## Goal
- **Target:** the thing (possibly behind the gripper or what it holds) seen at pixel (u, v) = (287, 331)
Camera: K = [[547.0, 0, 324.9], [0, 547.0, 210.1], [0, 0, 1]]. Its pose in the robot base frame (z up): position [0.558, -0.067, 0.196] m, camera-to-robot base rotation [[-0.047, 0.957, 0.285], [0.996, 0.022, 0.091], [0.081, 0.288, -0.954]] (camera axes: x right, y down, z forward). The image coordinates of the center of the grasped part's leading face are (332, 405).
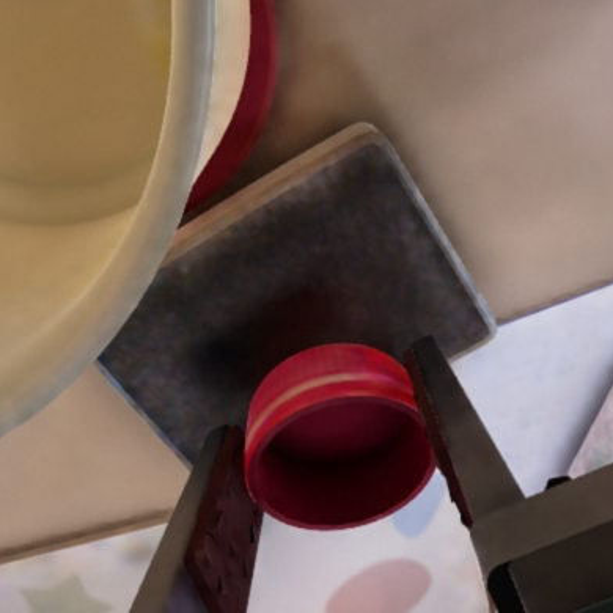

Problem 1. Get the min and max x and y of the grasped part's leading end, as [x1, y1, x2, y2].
[249, 340, 412, 462]
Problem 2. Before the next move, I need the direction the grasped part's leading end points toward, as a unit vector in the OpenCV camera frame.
[-0.14, -0.44, 0.89]
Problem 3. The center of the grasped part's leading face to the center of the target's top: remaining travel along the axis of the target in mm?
8.6 mm
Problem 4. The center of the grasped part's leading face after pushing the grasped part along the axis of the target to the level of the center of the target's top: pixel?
(329, 383)
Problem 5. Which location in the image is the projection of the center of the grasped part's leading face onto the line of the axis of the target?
(287, 350)
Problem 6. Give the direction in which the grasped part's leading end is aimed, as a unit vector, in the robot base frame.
[-0.17, -0.07, -0.98]
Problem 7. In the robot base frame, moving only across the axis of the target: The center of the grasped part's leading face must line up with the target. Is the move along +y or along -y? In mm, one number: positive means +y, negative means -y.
-11.0
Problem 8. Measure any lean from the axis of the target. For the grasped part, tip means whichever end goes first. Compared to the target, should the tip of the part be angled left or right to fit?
Right.
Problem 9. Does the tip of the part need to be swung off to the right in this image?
Yes.
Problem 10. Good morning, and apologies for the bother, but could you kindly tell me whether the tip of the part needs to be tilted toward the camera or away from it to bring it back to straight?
Away
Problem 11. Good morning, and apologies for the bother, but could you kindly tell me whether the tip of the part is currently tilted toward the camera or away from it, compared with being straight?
Toward
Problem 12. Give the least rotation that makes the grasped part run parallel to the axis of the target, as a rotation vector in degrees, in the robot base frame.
[4, -10, 0]
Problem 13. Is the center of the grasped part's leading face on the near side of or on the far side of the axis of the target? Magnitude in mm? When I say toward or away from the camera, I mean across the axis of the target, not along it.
far side, 16.0 mm
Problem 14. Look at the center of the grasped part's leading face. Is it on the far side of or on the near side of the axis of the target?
far side
